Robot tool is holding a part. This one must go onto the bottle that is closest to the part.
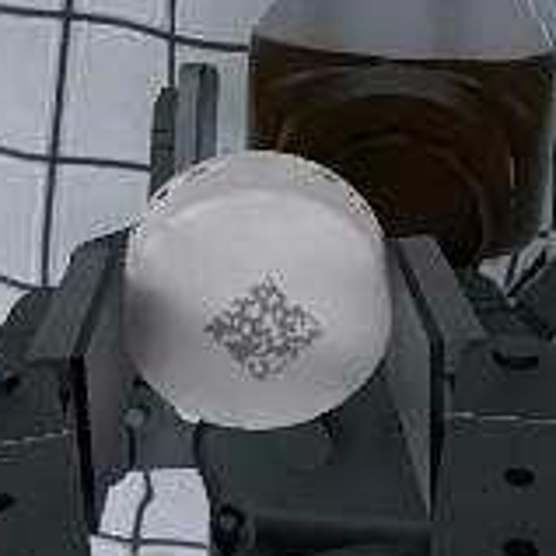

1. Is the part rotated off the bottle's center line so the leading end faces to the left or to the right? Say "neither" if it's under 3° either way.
Left
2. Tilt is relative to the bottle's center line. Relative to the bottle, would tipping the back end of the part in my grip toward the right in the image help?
No
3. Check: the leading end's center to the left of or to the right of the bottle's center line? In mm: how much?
Left, 19.9 mm
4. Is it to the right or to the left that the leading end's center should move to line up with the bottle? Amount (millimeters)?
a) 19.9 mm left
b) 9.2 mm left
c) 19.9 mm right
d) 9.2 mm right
c
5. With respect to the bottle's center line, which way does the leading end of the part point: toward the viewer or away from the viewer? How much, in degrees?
Toward, 3.1°
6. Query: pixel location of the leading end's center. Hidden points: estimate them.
[256, 271]
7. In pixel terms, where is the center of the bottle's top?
[392, 229]
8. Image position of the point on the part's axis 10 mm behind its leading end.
[257, 306]
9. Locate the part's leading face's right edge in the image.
[385, 283]
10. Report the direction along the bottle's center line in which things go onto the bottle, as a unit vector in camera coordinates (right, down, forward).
[0.10, -0.28, 0.95]
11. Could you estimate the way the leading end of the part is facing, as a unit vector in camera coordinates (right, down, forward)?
[-0.04, -0.35, 0.94]
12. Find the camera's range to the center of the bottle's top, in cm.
18.2 cm
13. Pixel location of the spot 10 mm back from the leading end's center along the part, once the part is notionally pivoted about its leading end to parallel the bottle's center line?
[247, 302]
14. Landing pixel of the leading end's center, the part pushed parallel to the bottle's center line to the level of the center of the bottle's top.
[275, 210]
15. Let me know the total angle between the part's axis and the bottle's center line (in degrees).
9.1°
